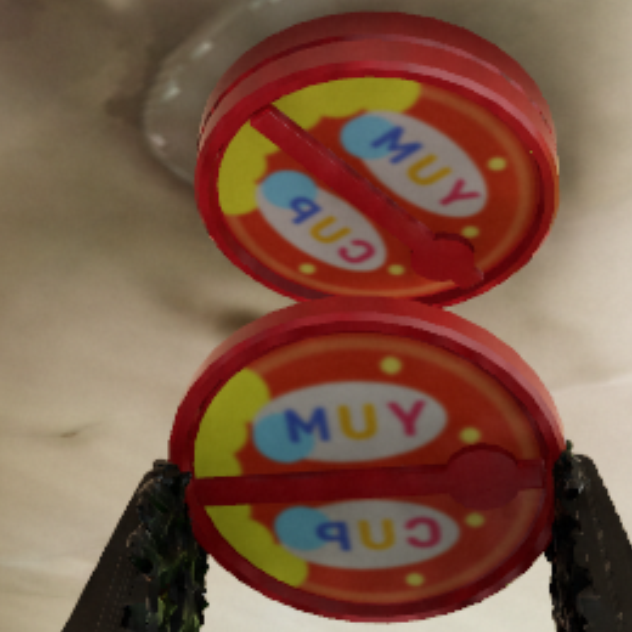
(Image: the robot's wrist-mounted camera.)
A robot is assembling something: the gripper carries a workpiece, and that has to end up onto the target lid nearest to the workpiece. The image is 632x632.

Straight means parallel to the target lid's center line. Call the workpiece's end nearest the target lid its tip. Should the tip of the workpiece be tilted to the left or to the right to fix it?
The tip should be tilted to the left.

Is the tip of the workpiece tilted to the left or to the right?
The tip is tilted to the right.

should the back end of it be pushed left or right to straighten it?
right

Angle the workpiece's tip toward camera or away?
toward

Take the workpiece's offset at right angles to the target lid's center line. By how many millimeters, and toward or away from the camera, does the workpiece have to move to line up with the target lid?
10 mm toward the camera.

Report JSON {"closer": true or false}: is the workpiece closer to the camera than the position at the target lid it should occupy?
{"closer": false}

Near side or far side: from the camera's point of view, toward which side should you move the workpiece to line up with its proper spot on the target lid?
Near side
